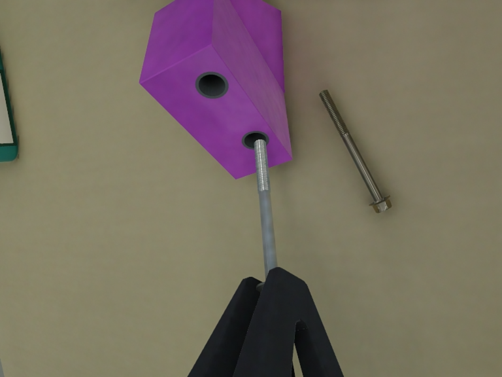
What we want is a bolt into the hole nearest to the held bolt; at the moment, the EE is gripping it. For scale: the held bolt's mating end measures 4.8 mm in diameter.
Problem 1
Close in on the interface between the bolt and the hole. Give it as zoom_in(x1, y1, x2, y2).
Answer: zoom_in(210, 100, 320, 210)
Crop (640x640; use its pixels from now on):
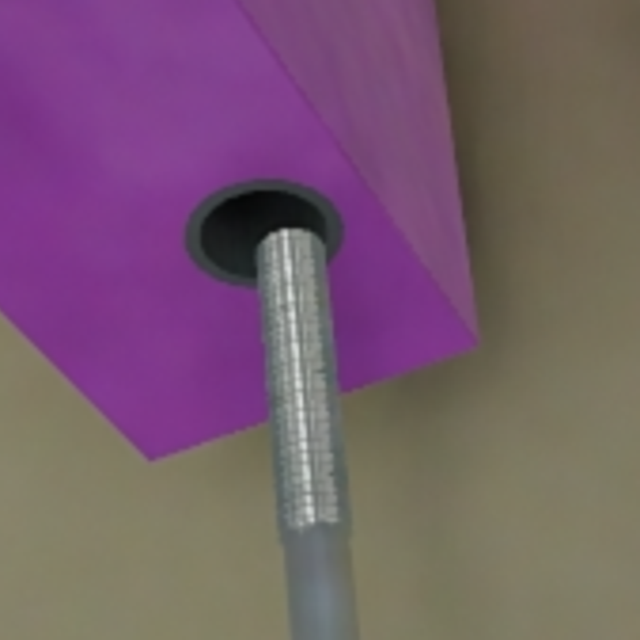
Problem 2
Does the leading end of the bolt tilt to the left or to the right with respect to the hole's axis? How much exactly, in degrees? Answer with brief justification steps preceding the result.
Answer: Leading end at (289, 245)
20 mm back along its center line: (311, 483)
If it were straight, that would be at (305, 480)
The difference has a component of 5.8 px to the right
At about 15.66 px/mm, that's 5.8 / 15.66 = 0.4 mm
Its tail end leans asin(0.4 / 20) = 1° that way, so its leading end points to the left
Answer: 1° left
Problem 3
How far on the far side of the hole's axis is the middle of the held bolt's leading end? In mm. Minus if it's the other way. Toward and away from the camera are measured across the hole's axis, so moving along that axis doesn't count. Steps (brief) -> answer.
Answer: Leading end at (289, 245), hole at (263, 235)
Gap along the axis ≈ 3.9 mm
Pushed straight in, it lands at (286, 203)
Its miss has a component of 30.0 px nearer to the camera
Scale that way ≈ 9.68 px/mm
Offset = 30.0 / 9.68 = 3.1 mm
Answer: -3.1
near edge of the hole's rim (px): (260, 189)
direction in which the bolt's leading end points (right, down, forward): [-0.05, -0.83, 0.55]
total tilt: 1°
